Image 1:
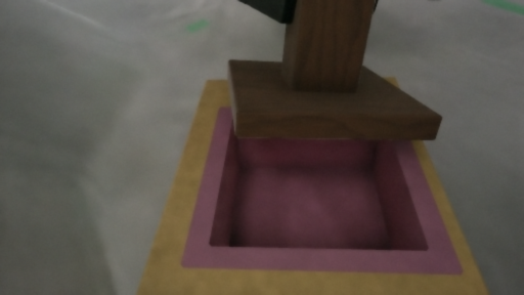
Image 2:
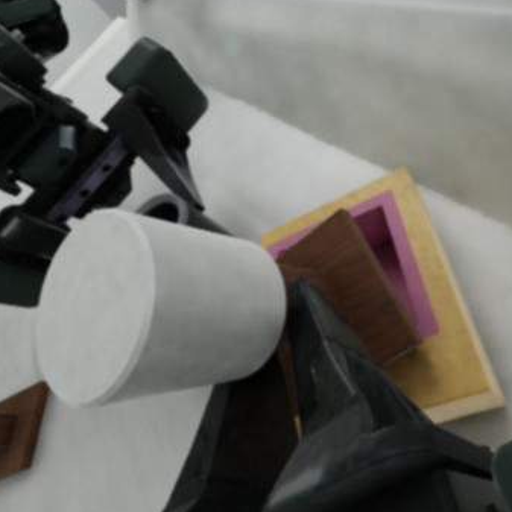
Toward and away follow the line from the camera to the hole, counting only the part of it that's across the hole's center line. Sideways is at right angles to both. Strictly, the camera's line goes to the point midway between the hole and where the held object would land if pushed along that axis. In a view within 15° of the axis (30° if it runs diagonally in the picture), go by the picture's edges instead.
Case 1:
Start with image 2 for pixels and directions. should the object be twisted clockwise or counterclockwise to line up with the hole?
clockwise

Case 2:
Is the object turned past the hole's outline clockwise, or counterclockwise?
counterclockwise

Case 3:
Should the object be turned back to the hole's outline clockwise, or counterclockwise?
clockwise

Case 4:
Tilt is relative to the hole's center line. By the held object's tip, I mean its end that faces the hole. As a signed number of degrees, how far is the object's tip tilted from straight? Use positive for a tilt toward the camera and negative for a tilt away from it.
-9°

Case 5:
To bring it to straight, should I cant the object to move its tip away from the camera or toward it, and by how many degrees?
Tip toward the camera, 9°

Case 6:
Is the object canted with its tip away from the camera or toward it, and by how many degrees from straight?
Tip away from the camera, 9°

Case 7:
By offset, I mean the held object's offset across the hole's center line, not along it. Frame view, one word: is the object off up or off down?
down

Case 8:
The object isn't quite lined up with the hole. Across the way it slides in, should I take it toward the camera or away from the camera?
away

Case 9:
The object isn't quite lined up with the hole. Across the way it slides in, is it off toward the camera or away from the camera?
toward

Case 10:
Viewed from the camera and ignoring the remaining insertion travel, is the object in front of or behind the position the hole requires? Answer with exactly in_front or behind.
in_front

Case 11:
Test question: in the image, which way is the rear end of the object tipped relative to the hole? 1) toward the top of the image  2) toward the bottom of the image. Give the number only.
2
